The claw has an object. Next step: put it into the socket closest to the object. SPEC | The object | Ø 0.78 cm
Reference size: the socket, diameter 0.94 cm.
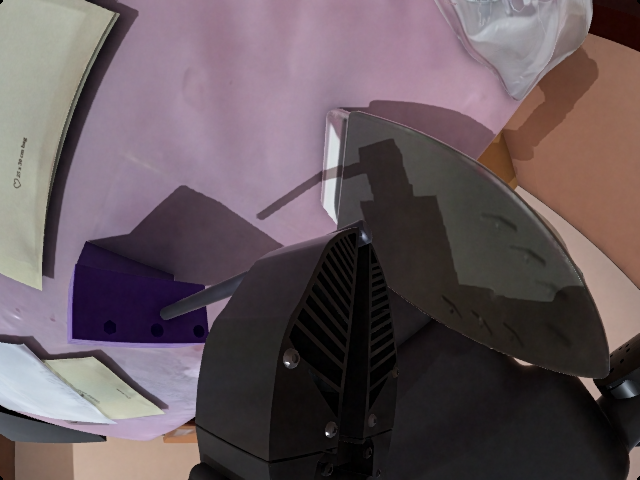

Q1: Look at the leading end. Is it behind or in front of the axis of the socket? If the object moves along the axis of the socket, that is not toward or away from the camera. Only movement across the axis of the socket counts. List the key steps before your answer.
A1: Leading end at (164, 313), socket at (157, 330)
Gap along the axis ≈ 8.9 mm
Pushed straight in, it lands at (159, 316)
Its miss has a component of 7.6 px away from the viewer
Scale that way ≈ 1.31 px/mm
Offset = 7.6 / 1.31 = 5.8 mm
Final answer: Behind

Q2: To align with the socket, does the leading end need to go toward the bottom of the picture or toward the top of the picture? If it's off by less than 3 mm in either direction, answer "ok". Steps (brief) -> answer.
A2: Leading end at (164, 313), socket at (157, 330)
Gap along the axis ≈ 8.9 mm
Pushed straight in, it lands at (159, 316)
Its miss has a component of 12.6 px toward the top of the picture
Scale that way ≈ 1.53 px/mm
Offset = 12.6 / 1.53 = 8.2 mm
Final answer: Down

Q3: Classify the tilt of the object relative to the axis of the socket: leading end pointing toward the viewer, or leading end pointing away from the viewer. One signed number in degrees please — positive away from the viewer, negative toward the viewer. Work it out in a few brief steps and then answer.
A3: If it were straight, the object would be seen about 25° from end-on
It's seen about 26° from end-on
Its tail end leans 26 - 25 = 1° away from the viewer, so its leading end points toward the viewer
Final answer: -1
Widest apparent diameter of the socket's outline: 15 px
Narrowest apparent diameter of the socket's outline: 12 px
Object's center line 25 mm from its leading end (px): (181, 307)
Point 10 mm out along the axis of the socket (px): (162, 328)
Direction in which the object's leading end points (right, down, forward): [-0.81, 0.36, 0.47]
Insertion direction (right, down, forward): [-0.80, 0.36, 0.48]
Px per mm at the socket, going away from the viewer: 1.3
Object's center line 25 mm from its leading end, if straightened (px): (181, 307)
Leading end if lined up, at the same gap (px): (162, 328)
